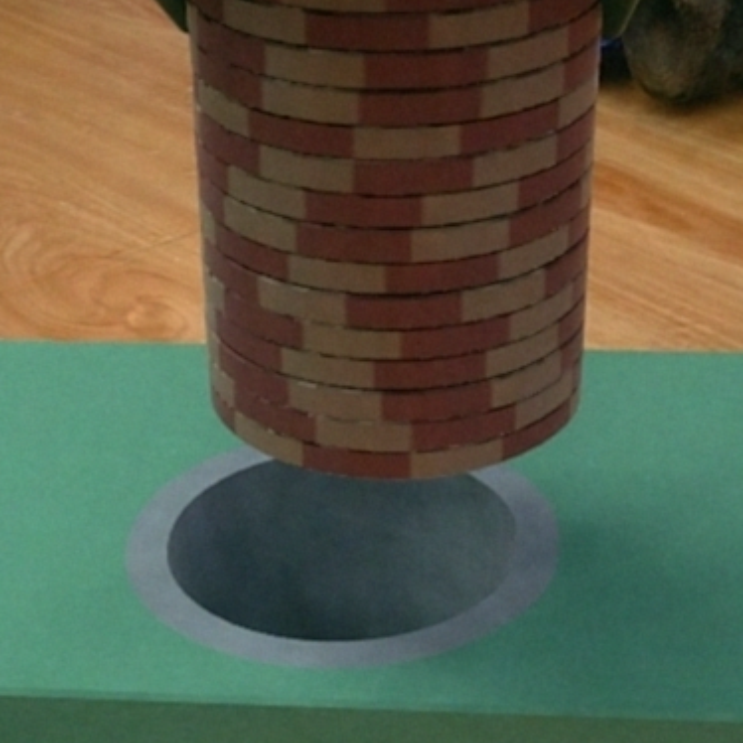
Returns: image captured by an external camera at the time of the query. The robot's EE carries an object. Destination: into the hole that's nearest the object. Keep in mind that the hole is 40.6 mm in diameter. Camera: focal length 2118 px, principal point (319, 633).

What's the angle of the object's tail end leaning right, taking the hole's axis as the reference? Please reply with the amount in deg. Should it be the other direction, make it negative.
1
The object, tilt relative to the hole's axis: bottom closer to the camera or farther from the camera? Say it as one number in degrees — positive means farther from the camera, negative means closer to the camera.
0
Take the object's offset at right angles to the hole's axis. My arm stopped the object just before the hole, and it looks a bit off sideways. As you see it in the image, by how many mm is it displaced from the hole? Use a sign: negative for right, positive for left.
-6 mm
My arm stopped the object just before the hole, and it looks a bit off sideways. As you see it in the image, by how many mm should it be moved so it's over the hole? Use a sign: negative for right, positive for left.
+6 mm
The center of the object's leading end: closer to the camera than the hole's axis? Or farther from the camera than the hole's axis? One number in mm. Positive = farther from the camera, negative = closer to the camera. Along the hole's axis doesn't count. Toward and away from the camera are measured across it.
-5
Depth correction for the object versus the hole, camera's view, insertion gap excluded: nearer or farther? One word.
farther
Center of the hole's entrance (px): (342, 538)
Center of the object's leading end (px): (395, 385)
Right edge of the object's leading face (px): (582, 381)
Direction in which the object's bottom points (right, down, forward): [0.02, 0.82, 0.57]
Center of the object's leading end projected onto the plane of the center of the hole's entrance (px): (400, 561)
